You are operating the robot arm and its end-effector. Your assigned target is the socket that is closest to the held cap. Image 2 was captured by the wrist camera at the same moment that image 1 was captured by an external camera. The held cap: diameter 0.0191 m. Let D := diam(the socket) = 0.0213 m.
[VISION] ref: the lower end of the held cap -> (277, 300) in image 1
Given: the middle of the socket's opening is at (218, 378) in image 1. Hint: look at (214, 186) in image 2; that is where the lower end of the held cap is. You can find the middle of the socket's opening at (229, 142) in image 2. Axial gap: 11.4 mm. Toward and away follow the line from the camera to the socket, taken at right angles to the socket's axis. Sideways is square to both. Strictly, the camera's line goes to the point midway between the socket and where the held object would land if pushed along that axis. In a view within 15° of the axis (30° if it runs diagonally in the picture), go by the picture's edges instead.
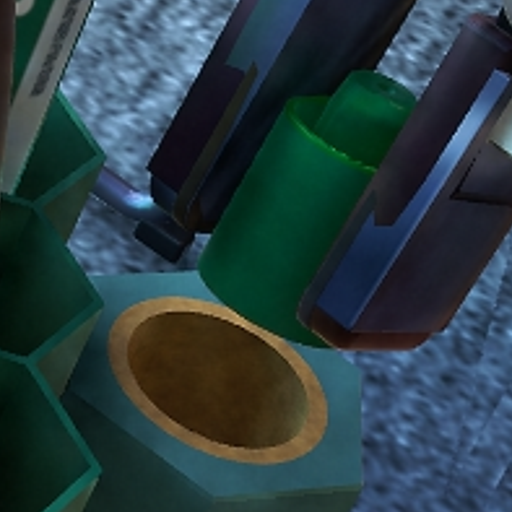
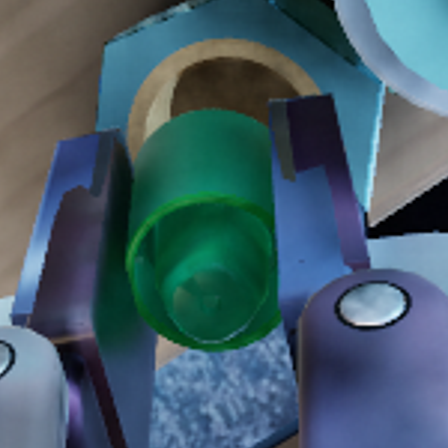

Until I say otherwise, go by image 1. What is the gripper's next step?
Swing the held cap's rear end 13° towards the camera, pivoting on its leading end. Shift the held cap 2 mm left and 2 mm towards the camera. Then guide it straight in.

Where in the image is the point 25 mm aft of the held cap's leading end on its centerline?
(379, 102)

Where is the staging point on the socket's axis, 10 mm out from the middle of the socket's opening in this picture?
(253, 312)

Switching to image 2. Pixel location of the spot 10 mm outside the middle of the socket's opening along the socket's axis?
(216, 161)

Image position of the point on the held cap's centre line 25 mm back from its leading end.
(210, 296)

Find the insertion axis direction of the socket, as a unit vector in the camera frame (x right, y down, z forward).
[0.25, -0.07, 0.97]

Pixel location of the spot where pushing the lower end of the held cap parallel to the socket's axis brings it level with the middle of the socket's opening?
(229, 163)

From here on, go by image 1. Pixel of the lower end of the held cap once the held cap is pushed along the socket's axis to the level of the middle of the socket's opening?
(236, 375)

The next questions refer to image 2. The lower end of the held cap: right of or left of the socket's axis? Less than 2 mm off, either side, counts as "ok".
ok

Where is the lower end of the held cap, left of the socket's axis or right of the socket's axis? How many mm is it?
0 mm
